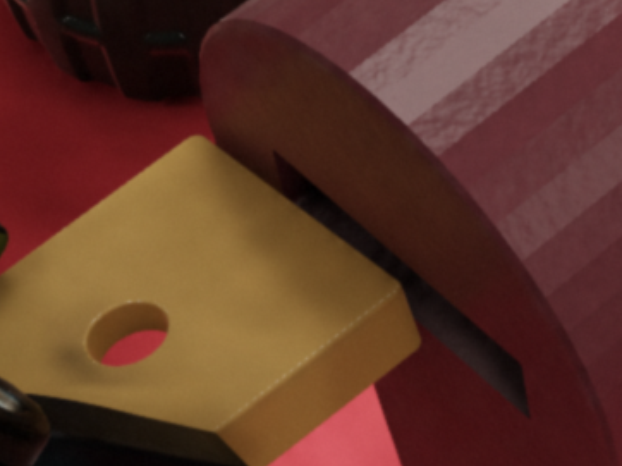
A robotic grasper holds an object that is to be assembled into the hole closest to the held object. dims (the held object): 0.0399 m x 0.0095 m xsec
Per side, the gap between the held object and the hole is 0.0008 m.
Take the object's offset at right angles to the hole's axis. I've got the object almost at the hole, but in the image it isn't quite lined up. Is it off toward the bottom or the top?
top
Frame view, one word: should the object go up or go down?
down
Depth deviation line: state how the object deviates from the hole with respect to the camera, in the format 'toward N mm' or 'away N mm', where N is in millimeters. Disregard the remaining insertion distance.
away 10.4 mm
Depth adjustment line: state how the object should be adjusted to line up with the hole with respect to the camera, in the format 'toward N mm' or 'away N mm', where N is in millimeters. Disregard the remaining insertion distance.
toward 10.4 mm
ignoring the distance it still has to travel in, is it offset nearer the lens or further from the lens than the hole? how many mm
further from the lens, 10.4 mm
